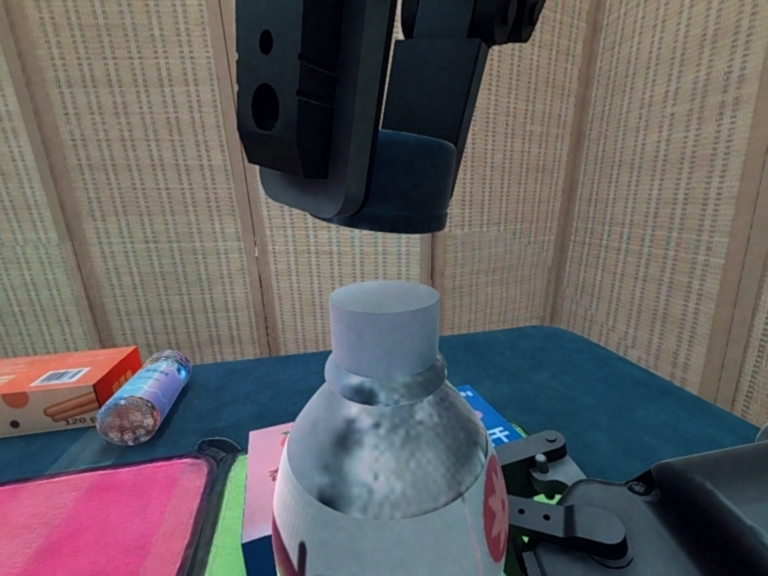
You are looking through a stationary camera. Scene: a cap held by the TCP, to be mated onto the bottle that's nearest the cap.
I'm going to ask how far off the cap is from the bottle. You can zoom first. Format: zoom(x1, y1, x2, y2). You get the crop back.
zoom(250, 120, 500, 370)
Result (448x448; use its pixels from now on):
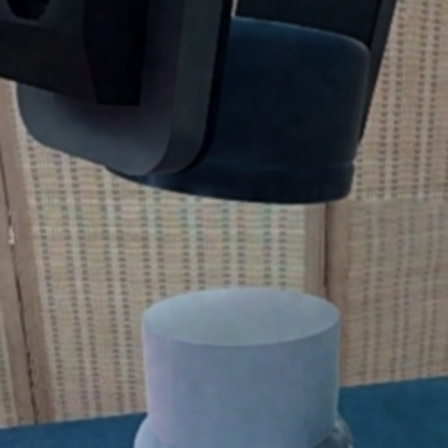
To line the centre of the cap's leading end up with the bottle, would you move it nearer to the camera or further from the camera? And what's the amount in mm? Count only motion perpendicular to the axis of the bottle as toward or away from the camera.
1.1 mm nearer
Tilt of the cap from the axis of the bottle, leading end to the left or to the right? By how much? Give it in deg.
7° left
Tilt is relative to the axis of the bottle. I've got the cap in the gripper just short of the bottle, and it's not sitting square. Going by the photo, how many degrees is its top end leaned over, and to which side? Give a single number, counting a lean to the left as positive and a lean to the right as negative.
-7°
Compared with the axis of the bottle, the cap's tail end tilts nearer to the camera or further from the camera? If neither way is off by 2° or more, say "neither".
Nearer
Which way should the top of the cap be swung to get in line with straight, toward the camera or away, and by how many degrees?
Away from the camera, 5°
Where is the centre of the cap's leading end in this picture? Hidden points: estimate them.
[228, 178]
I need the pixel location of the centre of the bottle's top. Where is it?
[240, 310]
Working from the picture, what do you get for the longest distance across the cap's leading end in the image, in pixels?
248
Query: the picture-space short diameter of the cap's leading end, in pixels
39
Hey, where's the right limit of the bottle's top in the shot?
[339, 309]
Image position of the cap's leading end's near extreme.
[225, 201]
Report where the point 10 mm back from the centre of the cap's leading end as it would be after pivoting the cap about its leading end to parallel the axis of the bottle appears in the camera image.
[226, 96]
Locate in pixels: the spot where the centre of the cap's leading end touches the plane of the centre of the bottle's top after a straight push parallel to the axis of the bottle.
[230, 308]
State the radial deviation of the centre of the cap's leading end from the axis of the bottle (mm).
1.8
